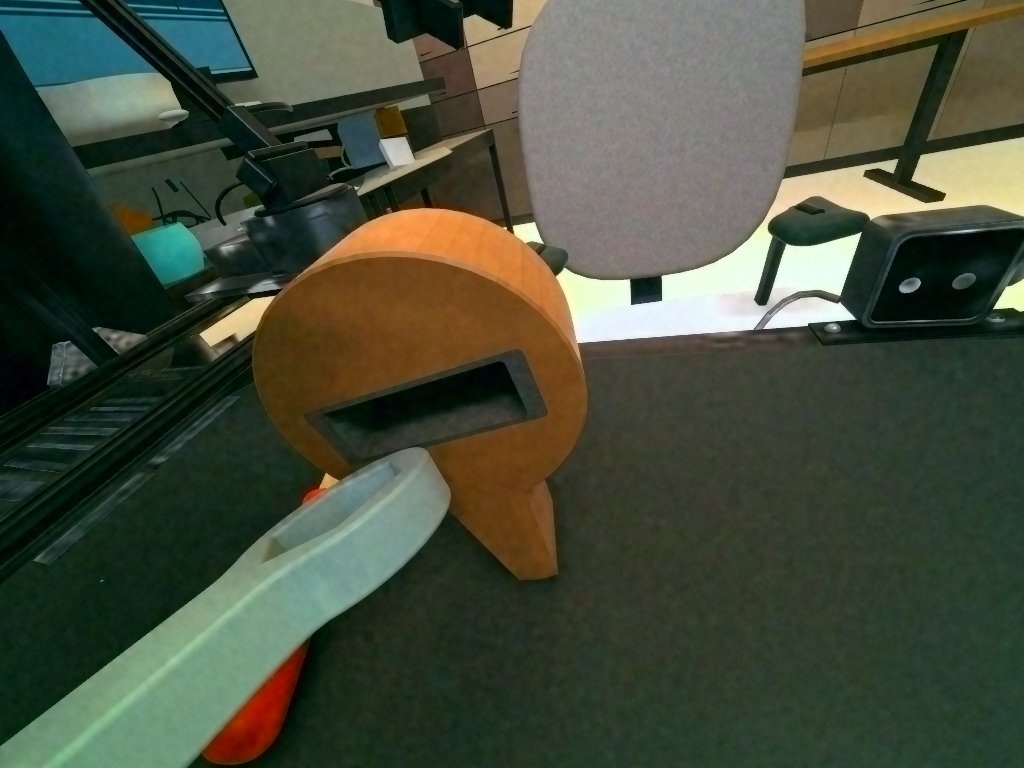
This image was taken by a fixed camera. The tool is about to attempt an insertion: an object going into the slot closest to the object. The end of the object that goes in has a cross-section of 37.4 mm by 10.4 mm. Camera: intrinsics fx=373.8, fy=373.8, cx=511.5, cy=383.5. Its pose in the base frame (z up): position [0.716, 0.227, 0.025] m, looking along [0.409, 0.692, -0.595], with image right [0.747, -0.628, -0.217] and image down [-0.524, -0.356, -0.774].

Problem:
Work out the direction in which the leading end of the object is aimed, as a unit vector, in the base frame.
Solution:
[0.86, 0.44, -0.28]

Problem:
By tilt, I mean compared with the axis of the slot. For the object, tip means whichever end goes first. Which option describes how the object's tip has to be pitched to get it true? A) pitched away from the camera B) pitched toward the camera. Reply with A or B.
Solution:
B

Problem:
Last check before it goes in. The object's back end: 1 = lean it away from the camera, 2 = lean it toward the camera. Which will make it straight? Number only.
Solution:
1

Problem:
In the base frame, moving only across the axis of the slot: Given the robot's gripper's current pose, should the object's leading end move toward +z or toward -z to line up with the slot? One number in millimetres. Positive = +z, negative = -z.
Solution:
12.6

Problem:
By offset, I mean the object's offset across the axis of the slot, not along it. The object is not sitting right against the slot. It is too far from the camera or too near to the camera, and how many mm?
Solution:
Too far from the camera, by 14.1 mm.

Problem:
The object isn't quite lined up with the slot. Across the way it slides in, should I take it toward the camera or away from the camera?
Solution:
toward

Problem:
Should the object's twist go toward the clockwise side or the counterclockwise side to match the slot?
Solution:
clockwise

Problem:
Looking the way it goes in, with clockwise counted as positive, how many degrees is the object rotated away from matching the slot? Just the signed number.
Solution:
-13

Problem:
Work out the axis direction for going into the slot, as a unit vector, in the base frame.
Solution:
[0.66, 0.75, 0.00]
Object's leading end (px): [414, 467]
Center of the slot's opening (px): [424, 415]
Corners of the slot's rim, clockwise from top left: [321, 414], [503, 359], [529, 415], [361, 458]
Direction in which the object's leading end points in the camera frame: [0.43, -0.39, 0.82]
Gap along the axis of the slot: 3.1 mm
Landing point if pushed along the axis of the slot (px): [417, 457]
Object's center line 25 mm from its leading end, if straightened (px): [381, 579]
